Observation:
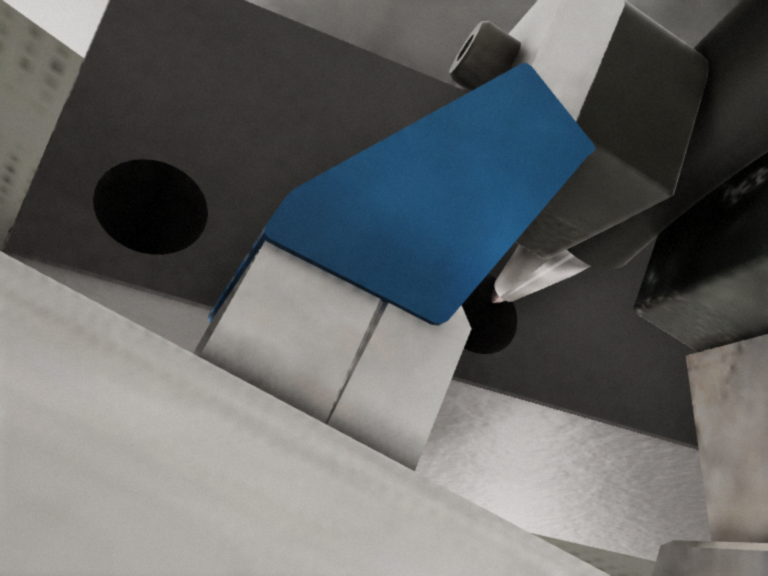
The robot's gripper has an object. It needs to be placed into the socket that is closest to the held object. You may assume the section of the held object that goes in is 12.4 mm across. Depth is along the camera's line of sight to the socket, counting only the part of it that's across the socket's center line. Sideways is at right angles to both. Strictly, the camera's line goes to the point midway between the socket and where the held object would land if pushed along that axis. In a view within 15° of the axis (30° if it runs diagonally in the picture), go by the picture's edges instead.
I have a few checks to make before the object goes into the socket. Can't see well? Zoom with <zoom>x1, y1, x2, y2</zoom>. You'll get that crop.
<zoom>350, 200, 580, 430</zoom>
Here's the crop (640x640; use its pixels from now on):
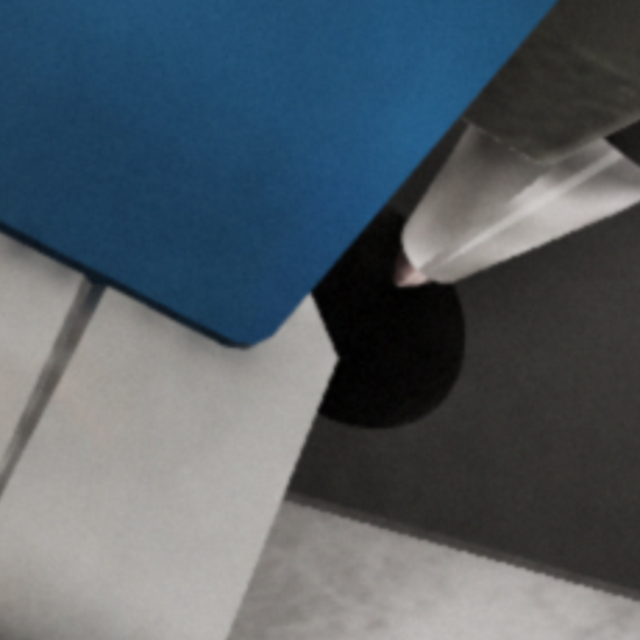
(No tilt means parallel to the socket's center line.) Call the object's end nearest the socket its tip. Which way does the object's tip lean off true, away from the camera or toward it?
Toward
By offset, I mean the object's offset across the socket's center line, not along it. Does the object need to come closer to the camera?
No.
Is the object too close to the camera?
Yes.
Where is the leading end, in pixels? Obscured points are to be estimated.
(397, 279)
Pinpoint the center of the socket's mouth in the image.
(348, 302)
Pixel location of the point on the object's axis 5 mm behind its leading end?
(459, 228)
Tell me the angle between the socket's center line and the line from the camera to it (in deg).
40.4°
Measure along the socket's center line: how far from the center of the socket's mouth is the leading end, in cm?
0.72 cm
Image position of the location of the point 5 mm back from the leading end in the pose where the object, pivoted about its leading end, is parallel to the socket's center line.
(455, 230)
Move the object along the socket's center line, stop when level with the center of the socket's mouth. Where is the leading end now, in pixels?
(322, 343)
